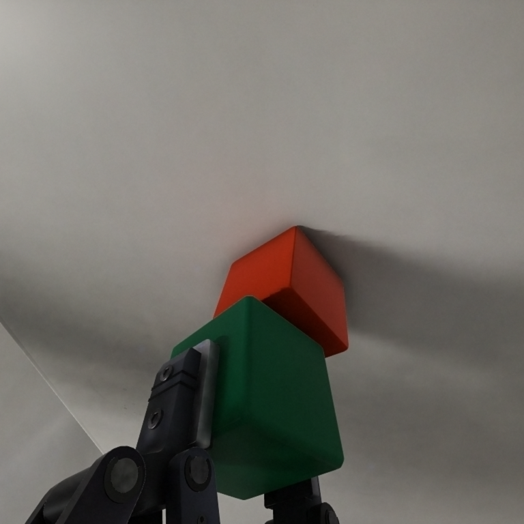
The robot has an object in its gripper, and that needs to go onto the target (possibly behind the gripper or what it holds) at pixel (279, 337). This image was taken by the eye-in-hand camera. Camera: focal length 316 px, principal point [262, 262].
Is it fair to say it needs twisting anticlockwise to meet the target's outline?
No
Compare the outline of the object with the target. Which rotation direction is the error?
Counterclockwise
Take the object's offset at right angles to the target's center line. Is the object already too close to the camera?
Yes
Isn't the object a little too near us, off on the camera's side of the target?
Yes
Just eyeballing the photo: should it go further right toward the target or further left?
It should go further right.
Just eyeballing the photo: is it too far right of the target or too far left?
It's too far left.
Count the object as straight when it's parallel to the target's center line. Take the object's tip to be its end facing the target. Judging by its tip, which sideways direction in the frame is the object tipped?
Left
